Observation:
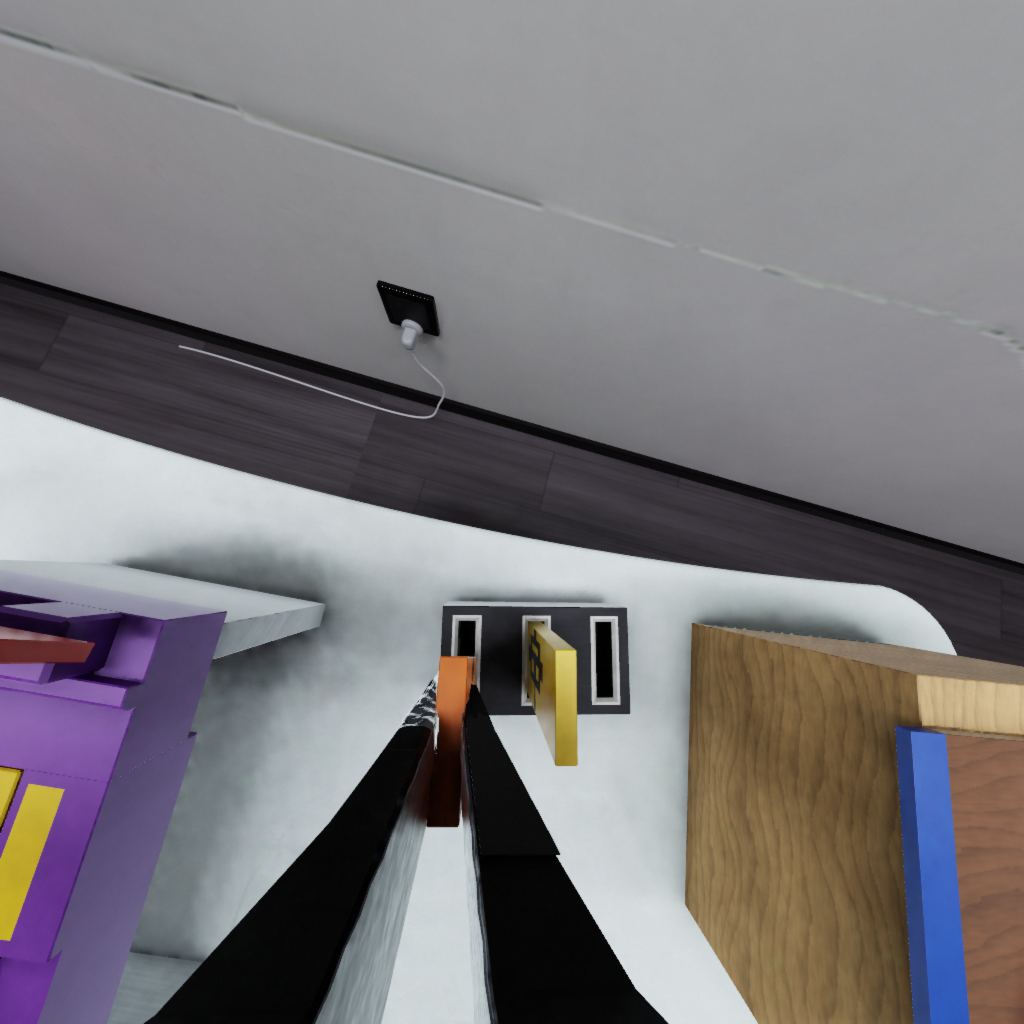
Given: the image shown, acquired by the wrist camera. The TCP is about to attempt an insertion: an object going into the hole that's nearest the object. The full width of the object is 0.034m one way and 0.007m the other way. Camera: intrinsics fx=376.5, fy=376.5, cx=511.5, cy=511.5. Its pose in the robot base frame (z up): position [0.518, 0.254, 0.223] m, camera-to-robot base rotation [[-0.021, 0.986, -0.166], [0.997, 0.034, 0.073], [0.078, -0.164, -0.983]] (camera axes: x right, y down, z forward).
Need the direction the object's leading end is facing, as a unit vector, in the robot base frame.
[0.20, 0.01, -0.98]
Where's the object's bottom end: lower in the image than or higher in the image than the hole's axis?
Lower
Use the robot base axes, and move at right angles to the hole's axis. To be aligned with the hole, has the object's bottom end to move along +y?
No
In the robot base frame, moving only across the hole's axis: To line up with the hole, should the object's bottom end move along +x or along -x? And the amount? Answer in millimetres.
-x, 15 mm
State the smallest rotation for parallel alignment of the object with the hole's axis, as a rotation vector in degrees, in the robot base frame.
[-1, 12, 0]
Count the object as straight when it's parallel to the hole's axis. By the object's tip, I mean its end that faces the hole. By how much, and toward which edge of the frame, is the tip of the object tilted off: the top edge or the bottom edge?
12° toward the bottom edge
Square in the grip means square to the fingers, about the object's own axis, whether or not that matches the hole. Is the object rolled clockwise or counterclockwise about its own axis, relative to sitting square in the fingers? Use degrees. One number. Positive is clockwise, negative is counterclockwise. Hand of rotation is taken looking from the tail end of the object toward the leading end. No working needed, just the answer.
+1
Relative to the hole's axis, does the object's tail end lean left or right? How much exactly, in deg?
0°
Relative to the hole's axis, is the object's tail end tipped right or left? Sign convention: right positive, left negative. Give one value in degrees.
0
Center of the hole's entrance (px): (465, 659)
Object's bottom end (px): (466, 696)
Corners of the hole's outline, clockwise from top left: (456, 618), (478, 618), (475, 701), (452, 701)
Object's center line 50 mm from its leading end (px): (459, 711)
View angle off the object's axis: 6°
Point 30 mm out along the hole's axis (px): (462, 676)
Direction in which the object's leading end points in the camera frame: [-0.07, 0.36, 0.93]
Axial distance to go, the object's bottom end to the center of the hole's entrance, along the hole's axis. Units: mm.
Can't tell exactly from nearly end-on: roughly 0 to 21 mm. A look from the side would settle it.
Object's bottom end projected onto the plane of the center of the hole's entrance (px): (467, 692)
